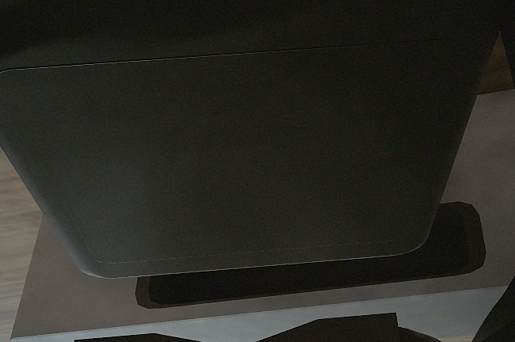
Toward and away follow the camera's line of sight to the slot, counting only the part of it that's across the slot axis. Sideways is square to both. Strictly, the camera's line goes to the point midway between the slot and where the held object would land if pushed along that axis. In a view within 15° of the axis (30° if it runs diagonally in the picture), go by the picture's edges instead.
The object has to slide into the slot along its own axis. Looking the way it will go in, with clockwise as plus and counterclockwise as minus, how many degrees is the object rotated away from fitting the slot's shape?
-5°
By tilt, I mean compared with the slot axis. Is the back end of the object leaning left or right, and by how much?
Right, 12°
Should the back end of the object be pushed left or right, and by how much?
Left, 12°
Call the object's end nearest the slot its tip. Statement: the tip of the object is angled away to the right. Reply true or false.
false
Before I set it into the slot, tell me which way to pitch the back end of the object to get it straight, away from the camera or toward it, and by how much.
Away from the camera by 9°
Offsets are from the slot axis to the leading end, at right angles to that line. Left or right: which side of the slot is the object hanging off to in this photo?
left
